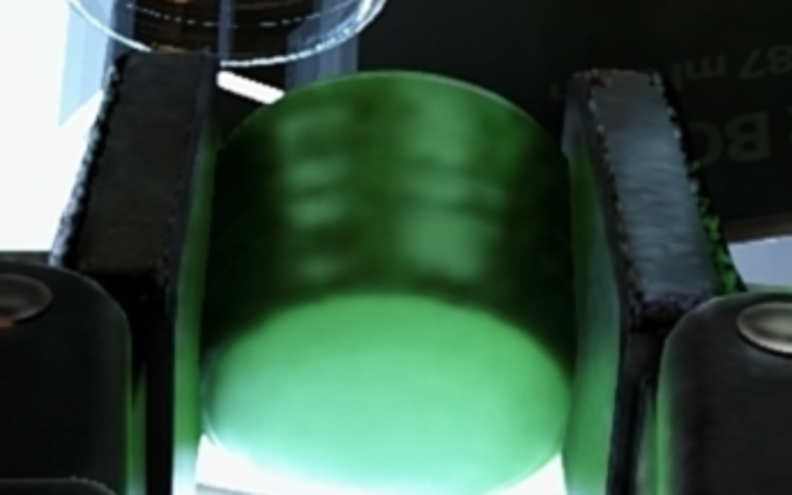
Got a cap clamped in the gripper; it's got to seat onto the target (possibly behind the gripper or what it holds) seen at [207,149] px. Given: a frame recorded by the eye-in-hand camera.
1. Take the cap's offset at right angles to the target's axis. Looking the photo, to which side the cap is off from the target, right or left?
Right

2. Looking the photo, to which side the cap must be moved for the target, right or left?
Left

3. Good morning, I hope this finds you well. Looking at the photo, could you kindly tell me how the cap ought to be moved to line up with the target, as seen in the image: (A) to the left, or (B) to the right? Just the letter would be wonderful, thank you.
A

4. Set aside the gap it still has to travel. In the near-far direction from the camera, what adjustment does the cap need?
Move it farther from the camera.

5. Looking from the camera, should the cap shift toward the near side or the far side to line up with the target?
Far side

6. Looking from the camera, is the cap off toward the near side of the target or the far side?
Near side

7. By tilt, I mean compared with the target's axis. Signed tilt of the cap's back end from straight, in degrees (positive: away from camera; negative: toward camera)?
-15°
